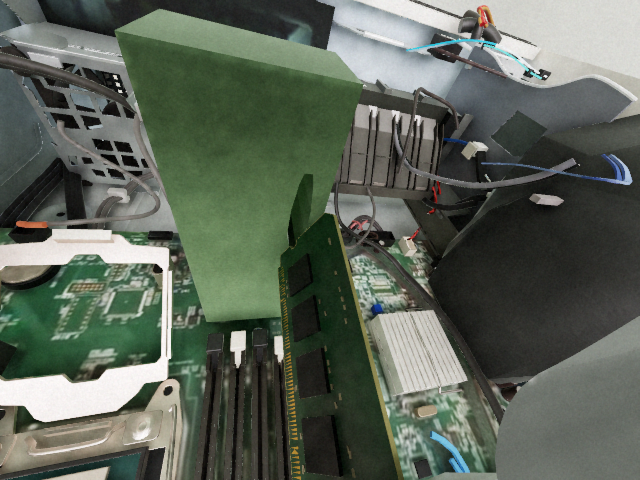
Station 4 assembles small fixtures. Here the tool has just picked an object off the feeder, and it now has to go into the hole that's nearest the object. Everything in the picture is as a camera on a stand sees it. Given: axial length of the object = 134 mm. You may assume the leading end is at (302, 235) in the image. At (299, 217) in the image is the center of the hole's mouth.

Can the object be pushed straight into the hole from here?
Not yet. Tilt the object's back end 7° nearer to the camera, pivoting on its leading end. Then guide it straight in.
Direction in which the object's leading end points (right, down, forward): [-0.16, -0.82, 0.55]
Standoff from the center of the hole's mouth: 8 mm
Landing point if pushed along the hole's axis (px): (299, 217)
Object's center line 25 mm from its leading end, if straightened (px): (314, 307)
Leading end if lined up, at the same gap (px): (302, 235)
